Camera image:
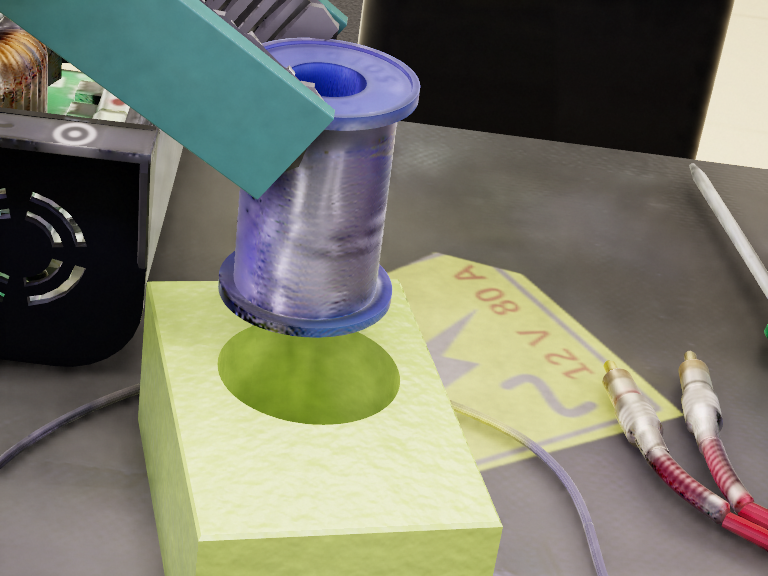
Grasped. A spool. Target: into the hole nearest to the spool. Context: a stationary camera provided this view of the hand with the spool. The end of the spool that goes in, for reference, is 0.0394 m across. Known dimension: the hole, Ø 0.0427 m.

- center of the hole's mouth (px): (309, 369)
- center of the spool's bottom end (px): (305, 290)
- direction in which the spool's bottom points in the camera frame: [-0.10, 0.85, 0.51]
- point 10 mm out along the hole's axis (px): (314, 334)
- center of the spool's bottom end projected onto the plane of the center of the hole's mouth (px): (296, 365)
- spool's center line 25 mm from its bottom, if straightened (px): (317, 193)

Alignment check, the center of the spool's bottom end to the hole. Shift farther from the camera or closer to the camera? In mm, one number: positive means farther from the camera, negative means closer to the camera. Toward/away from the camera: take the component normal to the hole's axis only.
-1.1

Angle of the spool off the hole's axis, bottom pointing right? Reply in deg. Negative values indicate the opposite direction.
+1.7

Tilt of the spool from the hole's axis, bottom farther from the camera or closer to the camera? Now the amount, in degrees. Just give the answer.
0.5° closer

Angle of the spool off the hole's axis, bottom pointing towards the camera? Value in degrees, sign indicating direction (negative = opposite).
+0.5
